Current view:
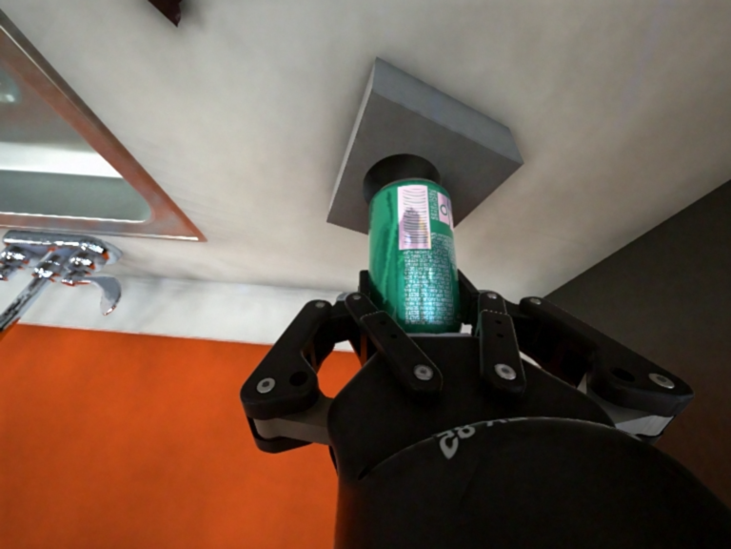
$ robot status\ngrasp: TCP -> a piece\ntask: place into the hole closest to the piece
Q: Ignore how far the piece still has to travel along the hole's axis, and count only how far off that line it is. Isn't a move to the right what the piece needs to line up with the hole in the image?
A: No
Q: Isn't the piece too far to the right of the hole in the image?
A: Yes
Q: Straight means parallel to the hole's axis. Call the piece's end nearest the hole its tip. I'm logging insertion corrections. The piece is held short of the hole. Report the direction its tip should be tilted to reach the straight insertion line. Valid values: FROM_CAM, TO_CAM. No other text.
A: FROM_CAM
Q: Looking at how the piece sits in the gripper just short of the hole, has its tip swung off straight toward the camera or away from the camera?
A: Its tip has swung 15.7° toward the camera.
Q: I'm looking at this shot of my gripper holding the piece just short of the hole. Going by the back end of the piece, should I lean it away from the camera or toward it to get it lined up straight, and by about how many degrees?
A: Toward the camera, 15.7°
